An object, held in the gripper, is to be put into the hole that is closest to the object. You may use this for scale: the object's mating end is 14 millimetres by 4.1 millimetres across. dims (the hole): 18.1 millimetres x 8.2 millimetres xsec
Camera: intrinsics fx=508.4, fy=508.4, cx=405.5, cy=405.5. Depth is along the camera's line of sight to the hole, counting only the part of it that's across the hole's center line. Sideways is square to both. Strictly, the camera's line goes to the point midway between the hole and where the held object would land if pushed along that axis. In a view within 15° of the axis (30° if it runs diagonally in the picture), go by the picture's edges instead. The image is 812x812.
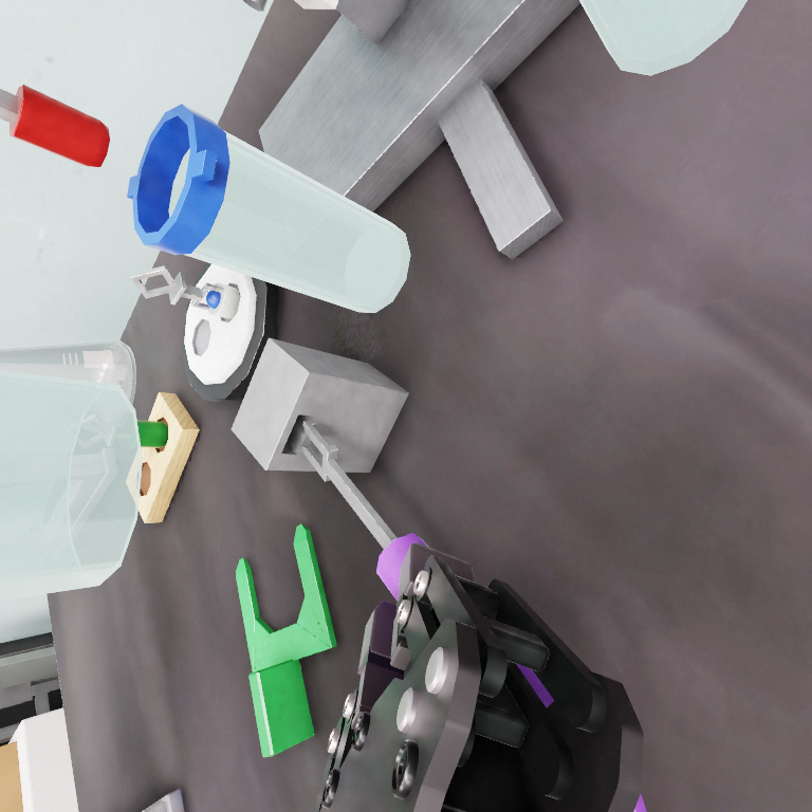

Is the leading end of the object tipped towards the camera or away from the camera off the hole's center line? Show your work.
If it were straight, the object would be seen about 46° from end-on
It's seen about 42° from end-on
Its tail end leans 46 - 42 = 4° towards the camera, so its leading end points away from the camera
So: away
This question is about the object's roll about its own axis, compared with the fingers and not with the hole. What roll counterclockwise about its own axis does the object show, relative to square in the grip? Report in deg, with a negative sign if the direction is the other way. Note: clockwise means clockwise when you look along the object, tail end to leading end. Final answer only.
18
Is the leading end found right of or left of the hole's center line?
right
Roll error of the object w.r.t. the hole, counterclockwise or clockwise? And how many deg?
counterclockwise, 22 degrees
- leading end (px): [306, 434]
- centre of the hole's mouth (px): [298, 435]
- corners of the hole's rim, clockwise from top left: [298, 414], [314, 416], [297, 454], [281, 453]
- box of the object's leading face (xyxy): [300, 419, 312, 450]
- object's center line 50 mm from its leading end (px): [368, 513]
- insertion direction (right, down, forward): [-0.63, -0.48, 0.61]
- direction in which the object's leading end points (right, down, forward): [-0.55, -0.48, 0.68]
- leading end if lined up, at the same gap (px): [302, 439]
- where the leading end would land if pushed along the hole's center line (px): [302, 430]
